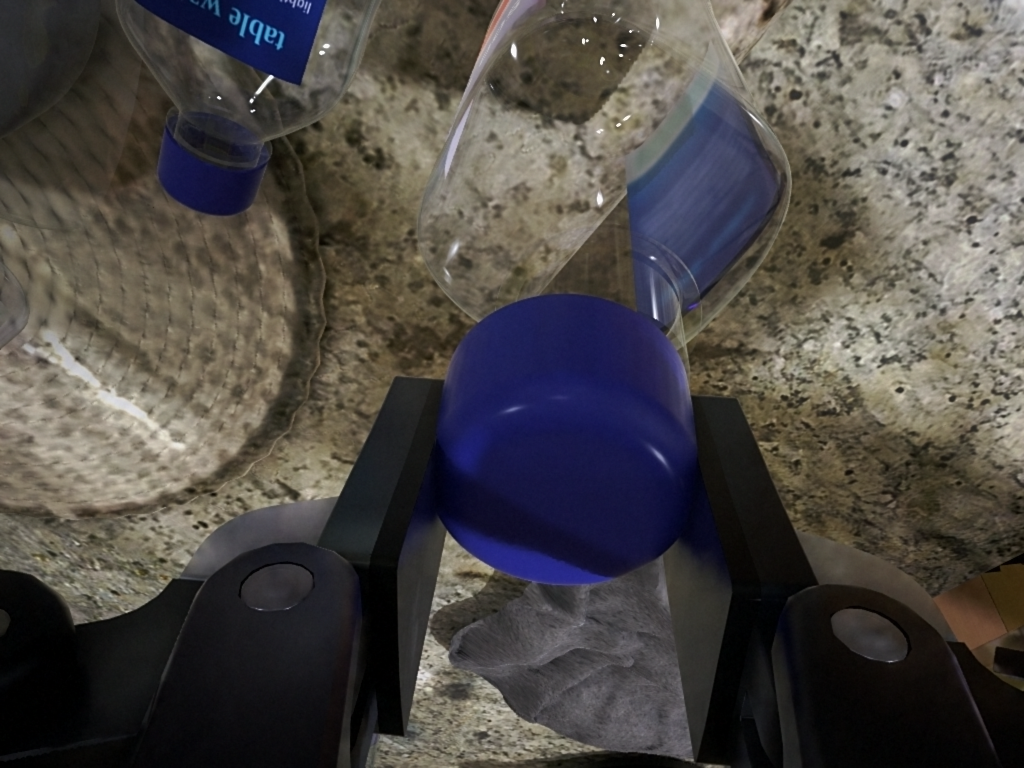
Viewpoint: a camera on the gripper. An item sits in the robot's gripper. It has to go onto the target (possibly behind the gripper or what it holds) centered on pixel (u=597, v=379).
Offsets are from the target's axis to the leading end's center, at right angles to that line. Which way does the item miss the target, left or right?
left
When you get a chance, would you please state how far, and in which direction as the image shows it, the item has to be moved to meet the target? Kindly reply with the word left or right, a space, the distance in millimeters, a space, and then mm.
right 4.3 mm
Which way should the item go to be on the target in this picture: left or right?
right
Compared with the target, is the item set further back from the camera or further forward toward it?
Further forward
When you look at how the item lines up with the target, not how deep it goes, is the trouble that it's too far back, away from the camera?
No
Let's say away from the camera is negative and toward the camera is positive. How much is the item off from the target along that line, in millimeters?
+3.2 mm
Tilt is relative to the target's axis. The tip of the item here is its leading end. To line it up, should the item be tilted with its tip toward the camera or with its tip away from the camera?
Tilt it 4° with its tip toward the camera.
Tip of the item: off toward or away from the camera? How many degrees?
Away, 4°
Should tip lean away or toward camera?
toward
